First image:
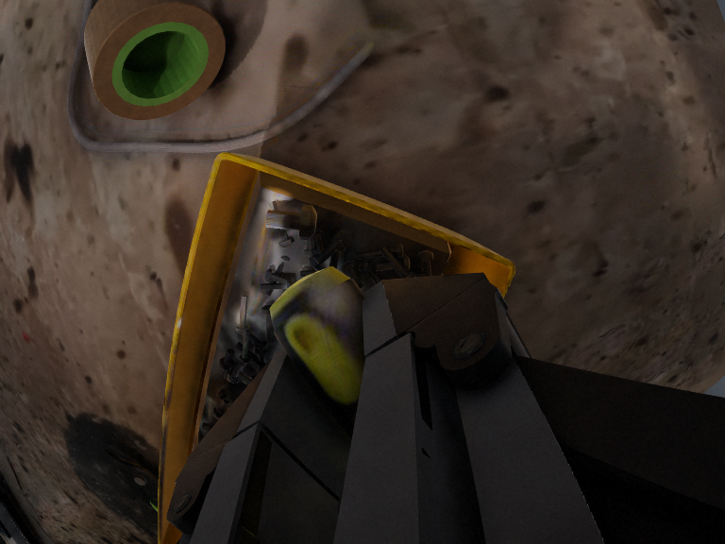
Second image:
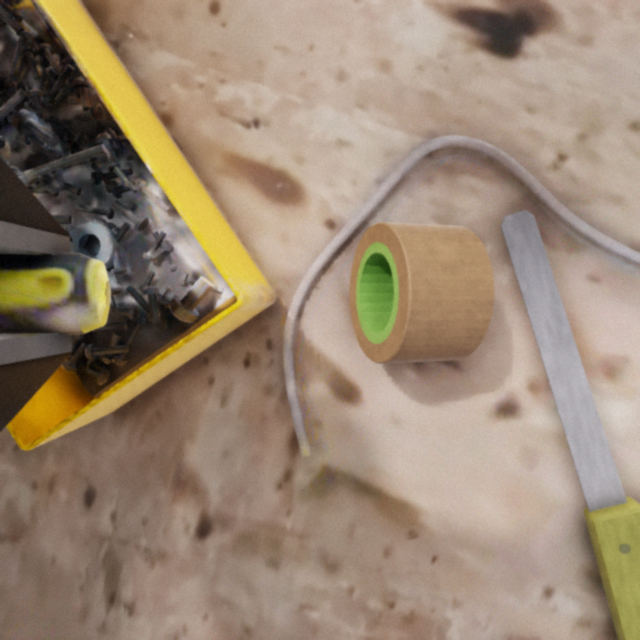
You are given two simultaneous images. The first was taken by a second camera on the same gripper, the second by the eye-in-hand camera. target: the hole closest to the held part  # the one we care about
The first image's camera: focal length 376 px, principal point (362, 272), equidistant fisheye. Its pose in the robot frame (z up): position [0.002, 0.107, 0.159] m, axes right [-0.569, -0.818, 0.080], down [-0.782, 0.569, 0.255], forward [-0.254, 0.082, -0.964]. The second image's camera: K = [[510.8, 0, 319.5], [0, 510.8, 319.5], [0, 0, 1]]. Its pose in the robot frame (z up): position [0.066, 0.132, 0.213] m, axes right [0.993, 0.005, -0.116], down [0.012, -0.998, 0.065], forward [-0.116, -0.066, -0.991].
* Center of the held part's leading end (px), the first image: (298, 283)
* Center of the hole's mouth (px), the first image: (161, 66)
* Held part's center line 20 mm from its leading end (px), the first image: (344, 350)
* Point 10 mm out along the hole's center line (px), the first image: (169, 83)
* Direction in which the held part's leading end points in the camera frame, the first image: [-0.57, -0.82, 0.06]
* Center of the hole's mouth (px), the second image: (375, 293)
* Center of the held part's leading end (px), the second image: (108, 293)
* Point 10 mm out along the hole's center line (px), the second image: (346, 293)
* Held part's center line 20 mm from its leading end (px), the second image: (34, 294)
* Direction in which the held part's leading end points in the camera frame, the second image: [0.98, -0.01, 0.20]
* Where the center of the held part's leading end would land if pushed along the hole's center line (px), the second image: (358, 293)
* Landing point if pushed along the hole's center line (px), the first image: (185, 86)
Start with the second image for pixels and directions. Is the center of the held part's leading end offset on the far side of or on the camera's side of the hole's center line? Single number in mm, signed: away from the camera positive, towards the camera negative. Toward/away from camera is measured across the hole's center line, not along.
+13.9
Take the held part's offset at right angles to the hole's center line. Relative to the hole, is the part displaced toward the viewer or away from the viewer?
Away from the viewer
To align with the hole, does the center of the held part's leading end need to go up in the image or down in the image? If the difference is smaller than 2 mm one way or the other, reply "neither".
neither
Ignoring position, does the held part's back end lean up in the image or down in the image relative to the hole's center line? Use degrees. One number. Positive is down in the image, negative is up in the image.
0
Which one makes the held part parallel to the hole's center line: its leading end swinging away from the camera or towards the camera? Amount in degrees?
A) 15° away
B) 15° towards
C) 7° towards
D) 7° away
D
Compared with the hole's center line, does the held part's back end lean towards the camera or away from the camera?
Away
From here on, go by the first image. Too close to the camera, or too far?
Too far.
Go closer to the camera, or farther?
Closer.
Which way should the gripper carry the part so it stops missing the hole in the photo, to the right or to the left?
It should carry it to the left.
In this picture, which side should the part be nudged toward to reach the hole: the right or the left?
It should be nudged toward the left.
